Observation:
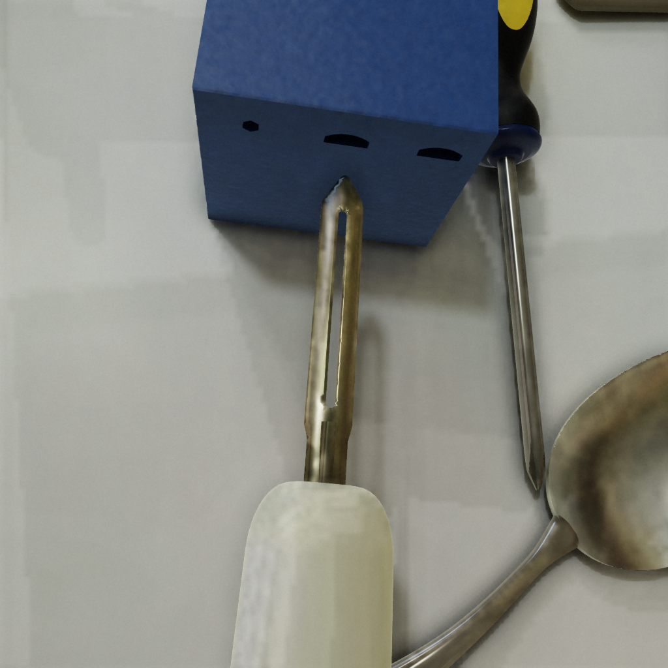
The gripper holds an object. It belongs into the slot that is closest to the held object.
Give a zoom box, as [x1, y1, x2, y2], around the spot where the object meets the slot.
[250, 60, 460, 270]
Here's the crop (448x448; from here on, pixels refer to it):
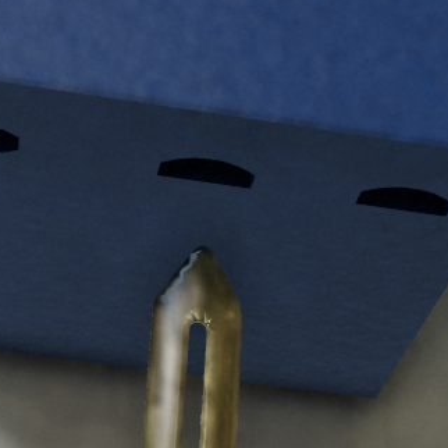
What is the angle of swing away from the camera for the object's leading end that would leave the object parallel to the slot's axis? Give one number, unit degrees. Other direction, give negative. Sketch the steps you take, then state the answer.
Leading end at (203, 247)
20 mm back along its center line: (191, 414)
If it were straight, that would be at (190, 415)
The difference has a component of 0.6 px closer to the camera
At about 4.06 px/mm, that's 0.6 / 4.06 = 0.1 mm
Its back end leans asin(0.1 / 20) = 0° that way
Answer: 0
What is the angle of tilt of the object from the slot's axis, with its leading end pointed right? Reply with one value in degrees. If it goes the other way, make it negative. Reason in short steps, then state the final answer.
Leading end at (203, 247)
20 mm back along its center line: (191, 414)
If it were straight, that would be at (190, 415)
The difference has a component of 0.4 px right
At about 9.61 px/mm, that's 0.4 / 9.61 = 0.0 mm
Its back end leans asin(0.0 / 20) = 0° that way
Answer: 0
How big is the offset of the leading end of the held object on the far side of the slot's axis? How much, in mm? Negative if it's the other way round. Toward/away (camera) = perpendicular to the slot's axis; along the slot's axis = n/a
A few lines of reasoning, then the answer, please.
Leading end at (203, 247), slot at (207, 170)
Gap along the axis ≈ 7.7 mm
Pushed straight in, it lands at (208, 186)
Its miss has a component of 15.2 px farther from the camera
Scale that way ≈ 5.39 px/mm
Offset = 15.2 / 5.39 = 2.8 mm
Answer: 2.8
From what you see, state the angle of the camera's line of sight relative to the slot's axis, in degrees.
55°
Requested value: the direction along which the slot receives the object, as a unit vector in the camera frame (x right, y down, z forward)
[0.07, -0.95, 0.30]
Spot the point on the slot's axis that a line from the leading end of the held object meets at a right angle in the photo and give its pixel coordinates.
(202, 232)
